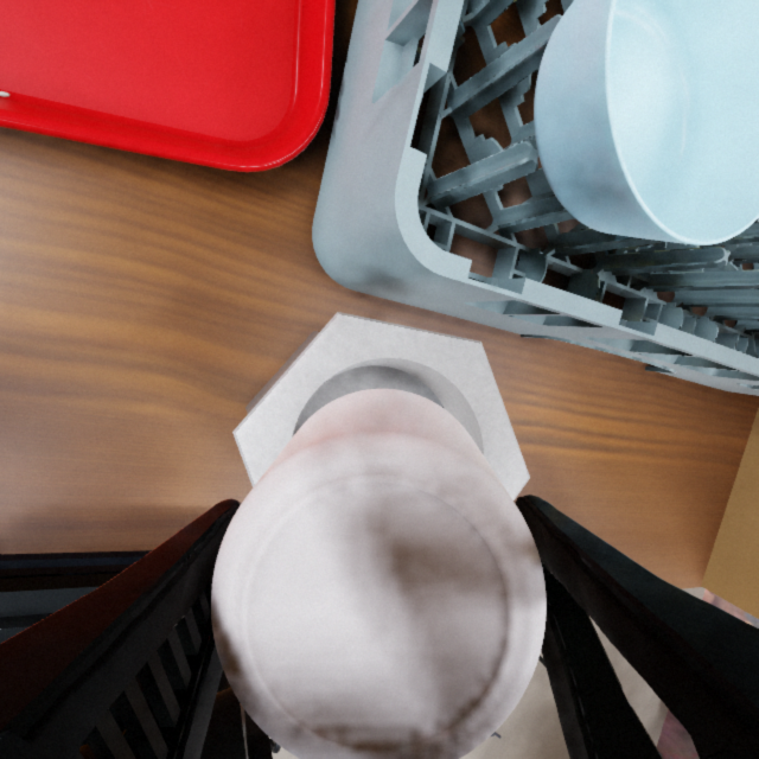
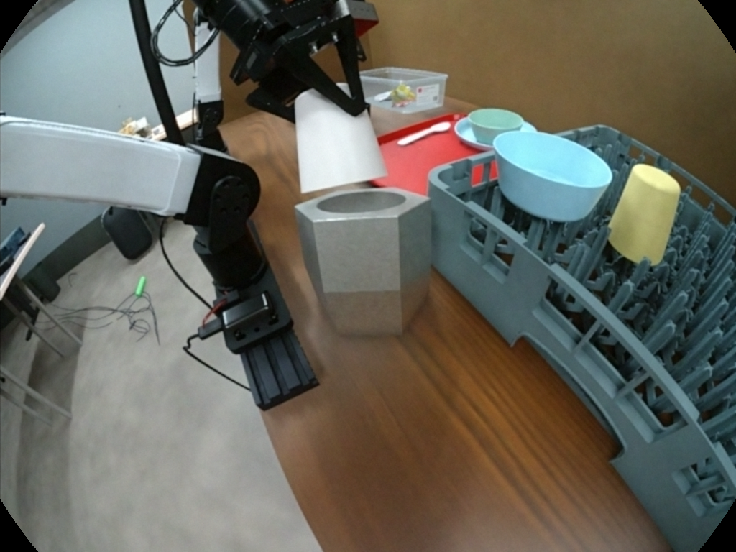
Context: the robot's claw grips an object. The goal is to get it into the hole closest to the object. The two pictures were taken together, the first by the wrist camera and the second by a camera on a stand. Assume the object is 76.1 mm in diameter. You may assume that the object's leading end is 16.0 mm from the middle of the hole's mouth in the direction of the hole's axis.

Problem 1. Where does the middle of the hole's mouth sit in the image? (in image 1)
[390, 456]
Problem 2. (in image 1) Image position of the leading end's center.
[382, 494]
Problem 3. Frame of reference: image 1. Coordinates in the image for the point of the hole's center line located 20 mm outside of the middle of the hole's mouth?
[401, 463]
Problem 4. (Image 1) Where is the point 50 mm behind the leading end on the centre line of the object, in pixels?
[380, 540]
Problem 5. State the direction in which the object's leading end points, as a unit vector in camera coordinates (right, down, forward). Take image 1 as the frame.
[0.01, 0.05, 1.00]
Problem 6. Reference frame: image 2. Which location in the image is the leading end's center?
[344, 184]
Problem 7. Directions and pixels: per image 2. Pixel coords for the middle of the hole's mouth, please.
[361, 200]
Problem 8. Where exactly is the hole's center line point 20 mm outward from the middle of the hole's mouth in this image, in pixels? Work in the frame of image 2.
[359, 178]
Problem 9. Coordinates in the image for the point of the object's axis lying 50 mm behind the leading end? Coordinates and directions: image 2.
[333, 129]
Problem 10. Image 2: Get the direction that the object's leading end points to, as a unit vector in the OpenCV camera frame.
[0.18, 0.93, 0.32]
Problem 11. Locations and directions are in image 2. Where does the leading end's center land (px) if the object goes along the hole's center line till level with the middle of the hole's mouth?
[346, 202]
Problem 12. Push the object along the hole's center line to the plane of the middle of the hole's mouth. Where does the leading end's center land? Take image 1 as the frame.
[374, 485]
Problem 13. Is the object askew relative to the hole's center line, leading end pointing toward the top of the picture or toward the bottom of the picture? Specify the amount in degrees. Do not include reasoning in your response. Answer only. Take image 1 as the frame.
0°
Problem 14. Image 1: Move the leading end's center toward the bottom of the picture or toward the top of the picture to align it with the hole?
Up
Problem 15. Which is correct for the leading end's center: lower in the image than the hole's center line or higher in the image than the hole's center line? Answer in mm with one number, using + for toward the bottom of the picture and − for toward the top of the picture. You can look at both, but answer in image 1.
11.3
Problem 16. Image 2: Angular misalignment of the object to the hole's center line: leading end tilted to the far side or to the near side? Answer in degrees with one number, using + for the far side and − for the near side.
-9
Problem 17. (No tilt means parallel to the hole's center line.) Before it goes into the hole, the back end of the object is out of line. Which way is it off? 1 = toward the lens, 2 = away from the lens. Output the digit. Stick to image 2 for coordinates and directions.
2
